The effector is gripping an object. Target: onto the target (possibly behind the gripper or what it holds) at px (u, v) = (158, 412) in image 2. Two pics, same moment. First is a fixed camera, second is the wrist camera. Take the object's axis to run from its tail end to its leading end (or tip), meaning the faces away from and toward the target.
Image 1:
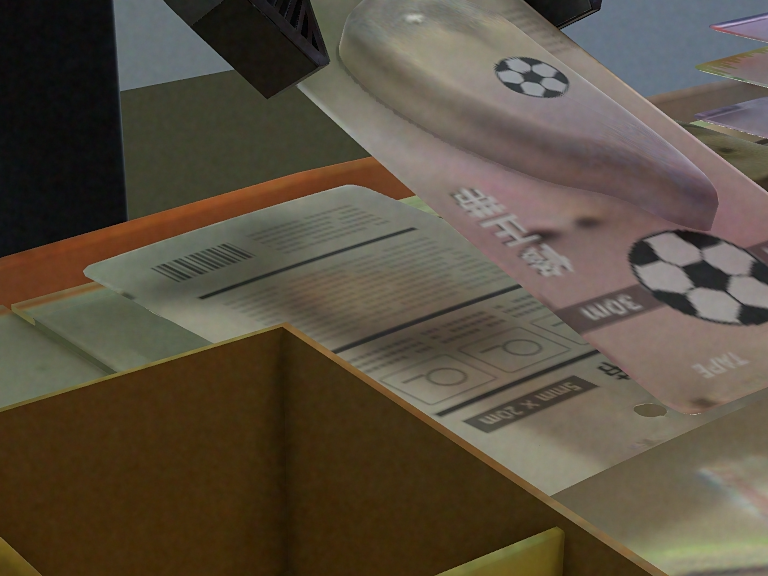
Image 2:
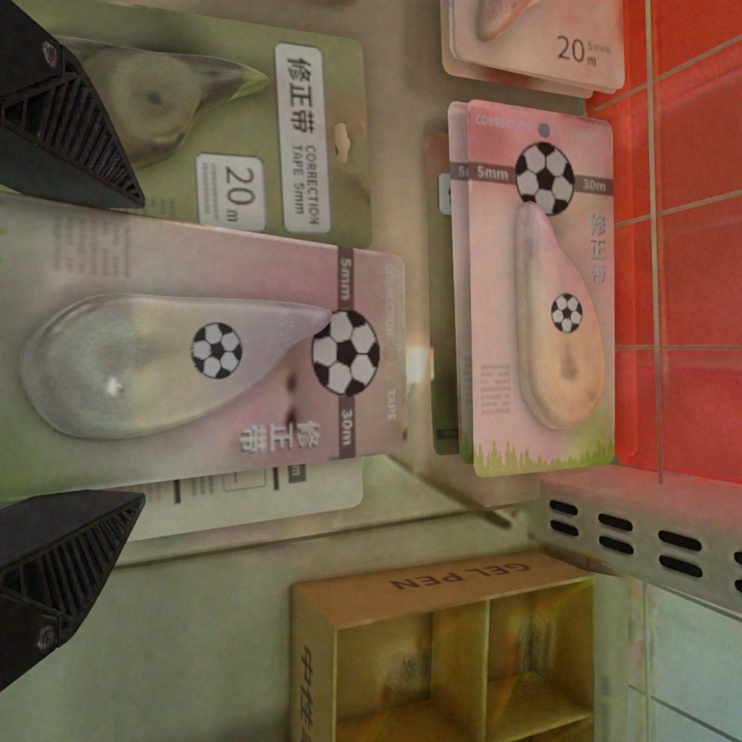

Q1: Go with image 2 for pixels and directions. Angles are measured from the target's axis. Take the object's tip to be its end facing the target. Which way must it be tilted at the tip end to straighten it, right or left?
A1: right
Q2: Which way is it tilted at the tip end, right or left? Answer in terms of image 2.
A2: left
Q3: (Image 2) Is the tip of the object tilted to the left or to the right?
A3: The tip is tilted to the left.
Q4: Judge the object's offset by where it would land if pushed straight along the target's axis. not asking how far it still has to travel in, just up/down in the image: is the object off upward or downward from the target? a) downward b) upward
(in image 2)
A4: b
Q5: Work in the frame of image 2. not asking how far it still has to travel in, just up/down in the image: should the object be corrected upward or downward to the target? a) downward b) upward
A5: a
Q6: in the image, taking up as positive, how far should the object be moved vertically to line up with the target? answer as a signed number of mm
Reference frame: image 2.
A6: -22 mm
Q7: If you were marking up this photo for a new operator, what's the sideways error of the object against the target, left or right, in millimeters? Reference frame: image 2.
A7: Right, 18 mm
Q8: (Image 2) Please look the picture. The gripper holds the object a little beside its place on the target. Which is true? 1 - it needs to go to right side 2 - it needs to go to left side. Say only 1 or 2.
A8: 2
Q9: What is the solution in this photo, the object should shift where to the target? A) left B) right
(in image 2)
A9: A
